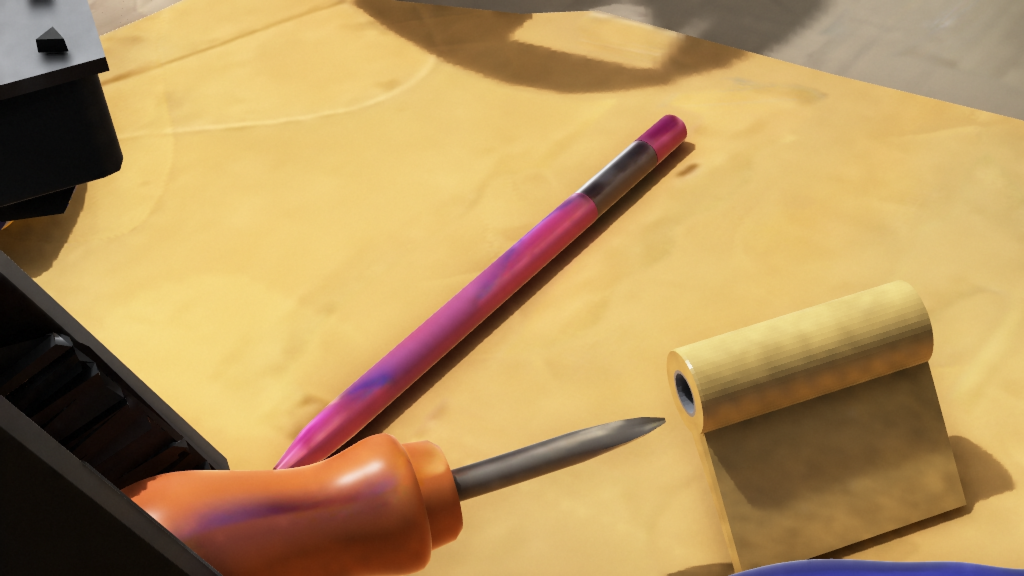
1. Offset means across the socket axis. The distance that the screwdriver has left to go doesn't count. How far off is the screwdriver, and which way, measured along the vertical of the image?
3.5 mm toward the bottom

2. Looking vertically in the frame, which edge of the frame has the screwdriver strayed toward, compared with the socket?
The bottom edge

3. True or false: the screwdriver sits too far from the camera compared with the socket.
False

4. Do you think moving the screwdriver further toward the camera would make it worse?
Yes
